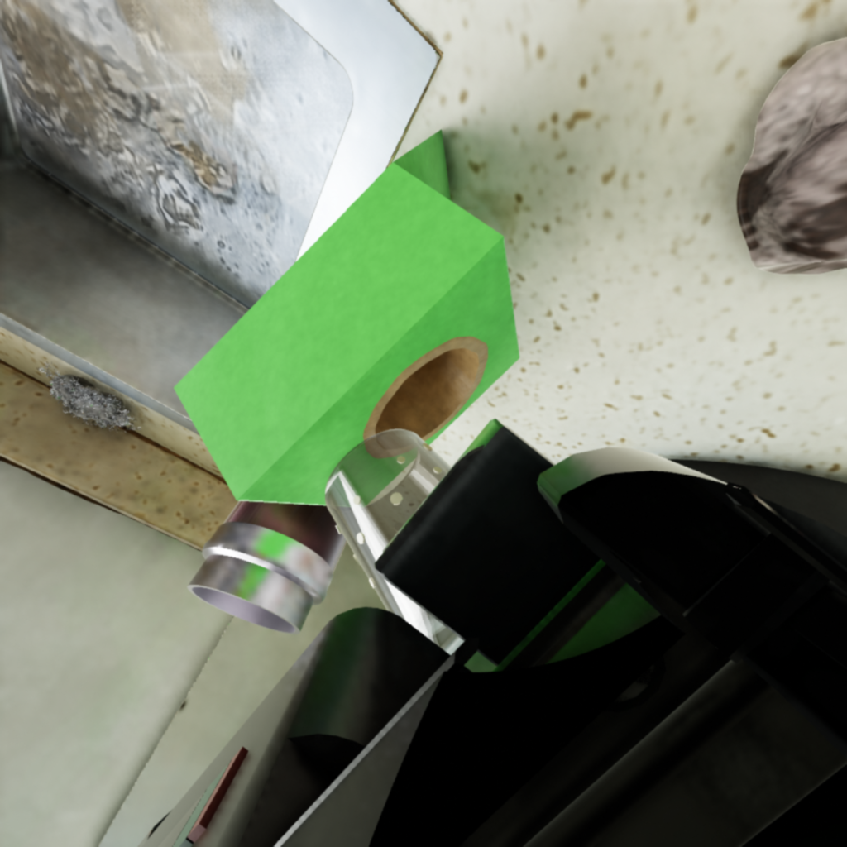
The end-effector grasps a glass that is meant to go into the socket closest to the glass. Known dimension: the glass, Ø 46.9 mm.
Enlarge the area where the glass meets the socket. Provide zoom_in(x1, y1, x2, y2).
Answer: zoom_in(200, 290, 640, 730)
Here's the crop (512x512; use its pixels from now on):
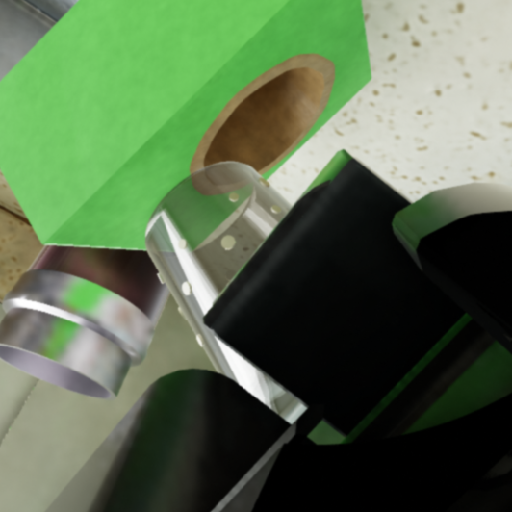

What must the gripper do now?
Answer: Swing the glass's rear end 10 deg farther from the camera, pivoting on its leading end. Shift the glass 33 mm right and 6 mm closer to the camera. Then slide it straight in.
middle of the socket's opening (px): (267, 130)
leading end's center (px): (203, 211)
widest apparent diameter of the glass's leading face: 133 px
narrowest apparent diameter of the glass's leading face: 68 px
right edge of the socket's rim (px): (324, 81)
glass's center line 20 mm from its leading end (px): (238, 254)
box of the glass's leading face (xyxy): [143, 159, 255, 258]
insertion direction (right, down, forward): [-0.63, -0.68, 0.39]
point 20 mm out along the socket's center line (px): (308, 173)
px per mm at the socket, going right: 3.0
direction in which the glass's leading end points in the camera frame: [-0.60, -0.59, 0.53]
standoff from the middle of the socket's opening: 4 mm
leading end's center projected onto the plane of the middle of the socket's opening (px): (196, 201)
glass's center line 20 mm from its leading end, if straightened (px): (240, 258)
